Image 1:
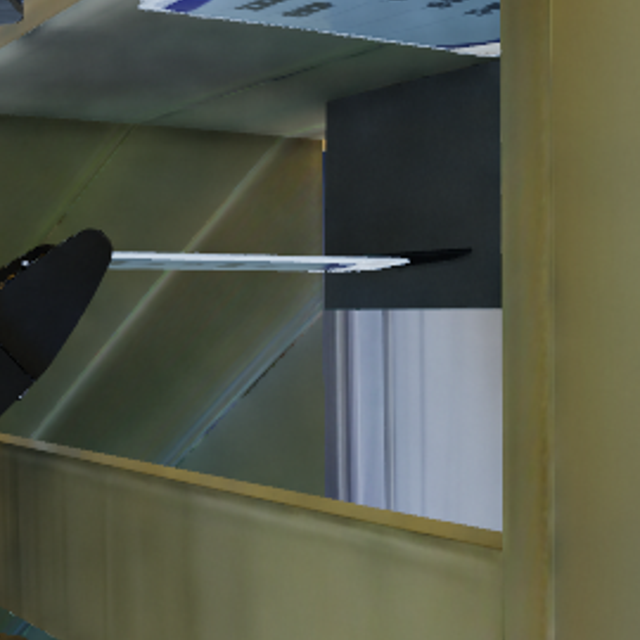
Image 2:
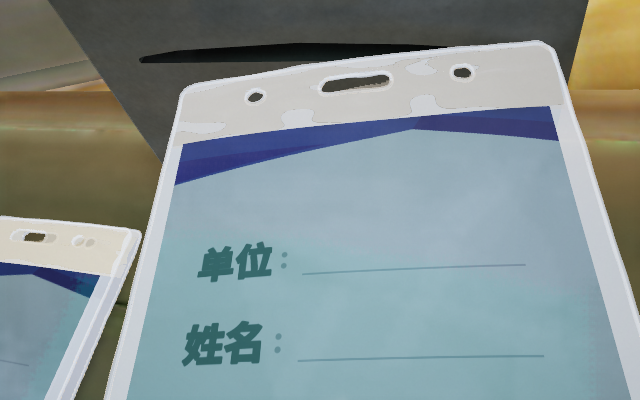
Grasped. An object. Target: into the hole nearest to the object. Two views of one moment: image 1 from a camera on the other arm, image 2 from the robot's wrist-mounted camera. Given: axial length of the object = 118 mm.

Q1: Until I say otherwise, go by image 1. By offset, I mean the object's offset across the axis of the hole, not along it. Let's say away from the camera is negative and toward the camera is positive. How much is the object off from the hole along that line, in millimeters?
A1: -16 mm
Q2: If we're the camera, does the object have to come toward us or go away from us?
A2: toward us
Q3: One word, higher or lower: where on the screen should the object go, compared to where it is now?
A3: higher
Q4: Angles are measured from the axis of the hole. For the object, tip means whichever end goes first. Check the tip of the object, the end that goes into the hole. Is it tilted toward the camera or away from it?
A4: Toward the camera
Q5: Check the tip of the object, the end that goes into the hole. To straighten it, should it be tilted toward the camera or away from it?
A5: Away from it
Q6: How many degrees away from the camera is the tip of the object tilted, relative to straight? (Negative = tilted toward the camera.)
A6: -9.4°
